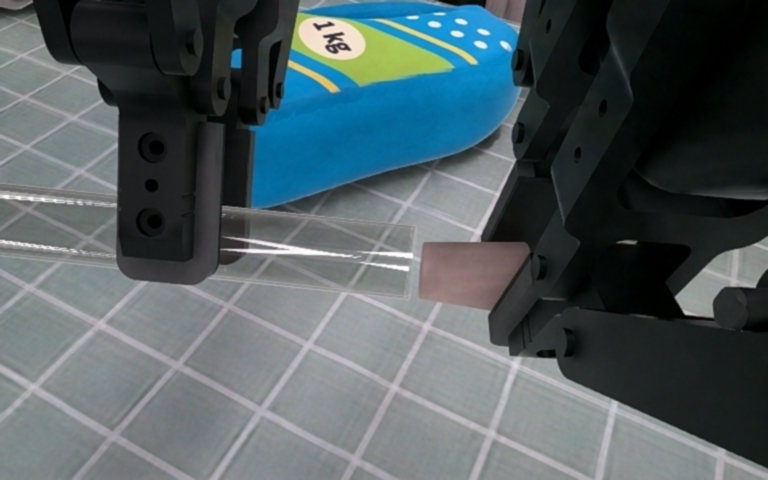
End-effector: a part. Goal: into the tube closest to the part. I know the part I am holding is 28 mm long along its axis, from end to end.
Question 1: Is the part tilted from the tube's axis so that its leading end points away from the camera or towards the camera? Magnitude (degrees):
Away, 0.4°

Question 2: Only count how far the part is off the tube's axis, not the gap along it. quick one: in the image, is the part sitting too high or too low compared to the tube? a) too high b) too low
b

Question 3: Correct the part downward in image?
No

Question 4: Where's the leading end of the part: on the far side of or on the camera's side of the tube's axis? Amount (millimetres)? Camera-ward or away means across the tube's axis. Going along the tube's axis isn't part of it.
Unclear from this view: probably between 0.0 mm and 30.0 mm to the far side. I'd look again from closer, or from another side.
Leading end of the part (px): (420, 270)
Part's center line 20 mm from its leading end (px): (495, 276)
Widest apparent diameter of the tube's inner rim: 66 px
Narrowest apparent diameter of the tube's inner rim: 2 px
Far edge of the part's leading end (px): (419, 269)
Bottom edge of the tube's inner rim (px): (409, 295)
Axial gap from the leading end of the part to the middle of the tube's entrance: 2.5 mm
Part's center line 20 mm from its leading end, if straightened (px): (494, 278)
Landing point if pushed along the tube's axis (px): (411, 269)
